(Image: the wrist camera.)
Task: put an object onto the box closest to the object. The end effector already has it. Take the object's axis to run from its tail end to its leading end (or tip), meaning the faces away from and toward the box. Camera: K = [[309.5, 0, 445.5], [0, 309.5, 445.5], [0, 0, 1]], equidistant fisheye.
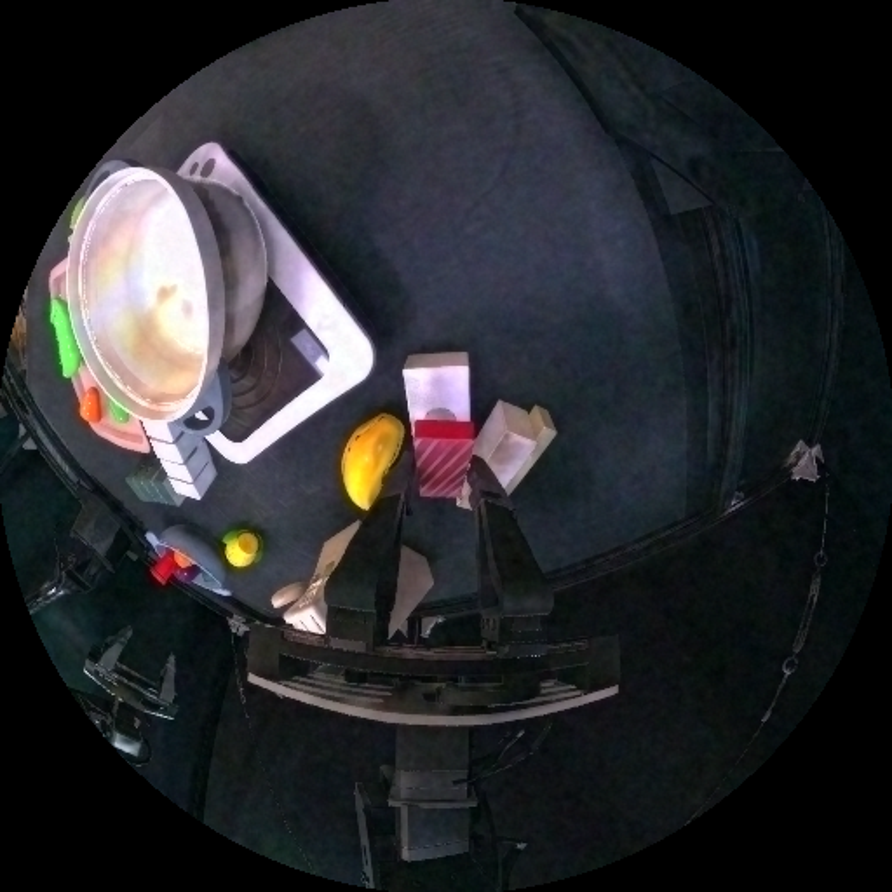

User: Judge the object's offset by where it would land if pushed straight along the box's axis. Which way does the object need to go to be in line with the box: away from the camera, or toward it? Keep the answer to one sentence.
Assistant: It needs to go toward the camera.
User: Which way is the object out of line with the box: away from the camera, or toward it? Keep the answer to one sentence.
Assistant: It is out of line away from the camera.
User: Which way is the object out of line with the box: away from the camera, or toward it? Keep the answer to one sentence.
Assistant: It is out of line away from the camera.
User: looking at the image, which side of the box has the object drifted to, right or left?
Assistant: right
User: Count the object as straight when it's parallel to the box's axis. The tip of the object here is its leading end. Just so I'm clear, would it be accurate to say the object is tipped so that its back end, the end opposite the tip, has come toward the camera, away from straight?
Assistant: No
